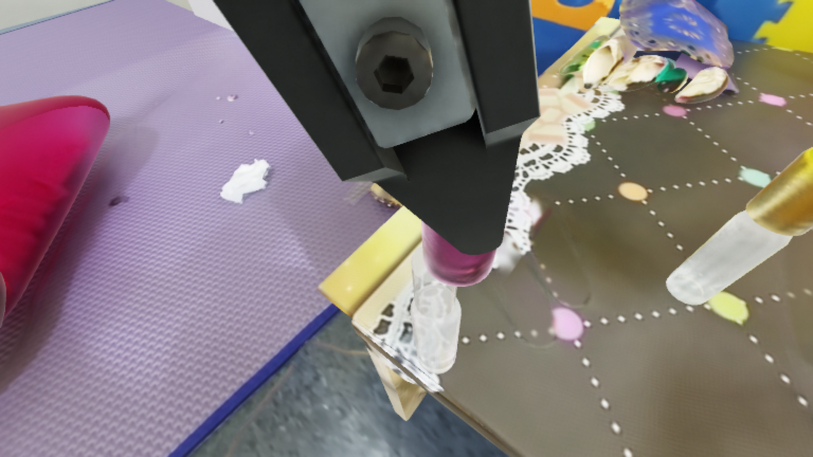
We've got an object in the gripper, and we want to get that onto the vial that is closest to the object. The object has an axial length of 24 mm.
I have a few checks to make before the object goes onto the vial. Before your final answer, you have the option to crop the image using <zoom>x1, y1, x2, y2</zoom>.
<zoom>410, 200, 580, 370</zoom>
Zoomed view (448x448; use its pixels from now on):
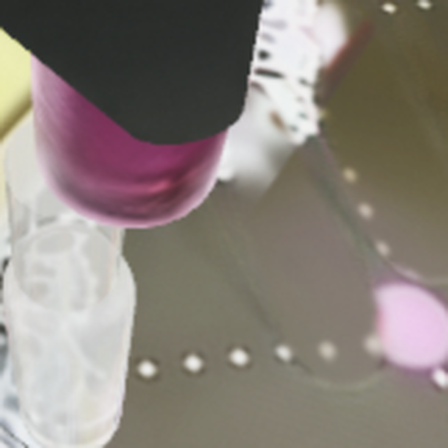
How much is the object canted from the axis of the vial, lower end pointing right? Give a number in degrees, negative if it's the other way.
0.3
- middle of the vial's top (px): (67,163)
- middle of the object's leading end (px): (126,148)
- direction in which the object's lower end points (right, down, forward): [0.06, 0.65, 0.76]
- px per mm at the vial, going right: 10.3
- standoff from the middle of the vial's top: 0.45 cm
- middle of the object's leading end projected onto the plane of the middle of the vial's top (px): (123,174)
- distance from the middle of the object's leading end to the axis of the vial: 0.55 cm
